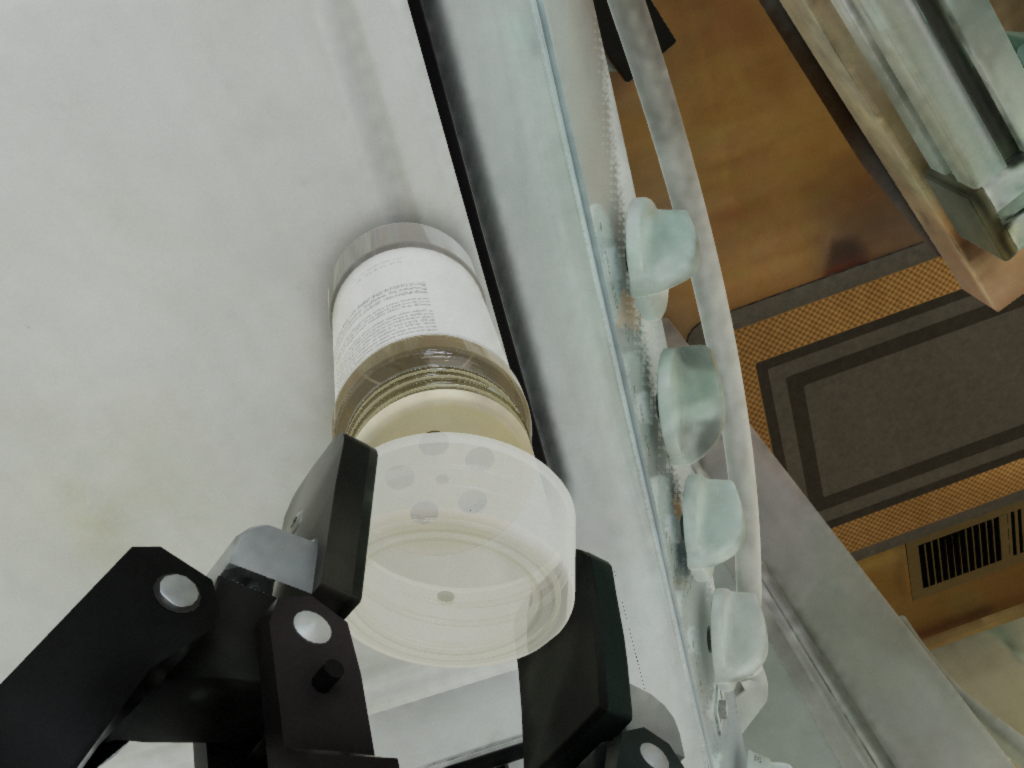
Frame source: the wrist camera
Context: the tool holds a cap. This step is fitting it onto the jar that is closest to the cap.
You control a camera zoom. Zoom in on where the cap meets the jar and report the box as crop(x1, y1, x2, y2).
crop(220, 190, 720, 690)
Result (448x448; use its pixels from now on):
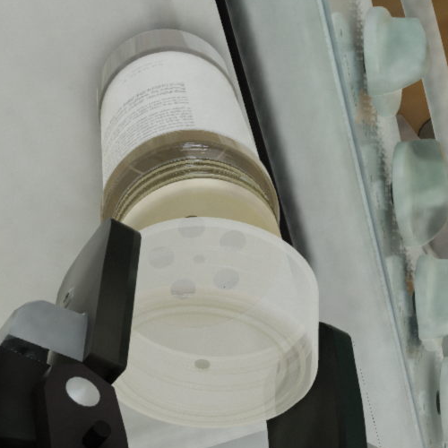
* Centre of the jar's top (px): (199, 259)
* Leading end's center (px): (210, 293)
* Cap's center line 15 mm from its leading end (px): (203, 353)
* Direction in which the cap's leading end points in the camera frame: [0.05, -0.67, 0.74]
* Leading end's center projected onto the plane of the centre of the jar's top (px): (197, 230)
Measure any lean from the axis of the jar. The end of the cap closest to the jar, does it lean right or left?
It leans right.
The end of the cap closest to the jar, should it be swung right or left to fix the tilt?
It should be swung left.
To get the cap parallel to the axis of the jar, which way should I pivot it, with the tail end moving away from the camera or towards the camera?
Towards
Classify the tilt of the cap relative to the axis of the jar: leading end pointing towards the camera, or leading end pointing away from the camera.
Towards
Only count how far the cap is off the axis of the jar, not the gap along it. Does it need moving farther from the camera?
Yes.
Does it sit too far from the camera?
No.
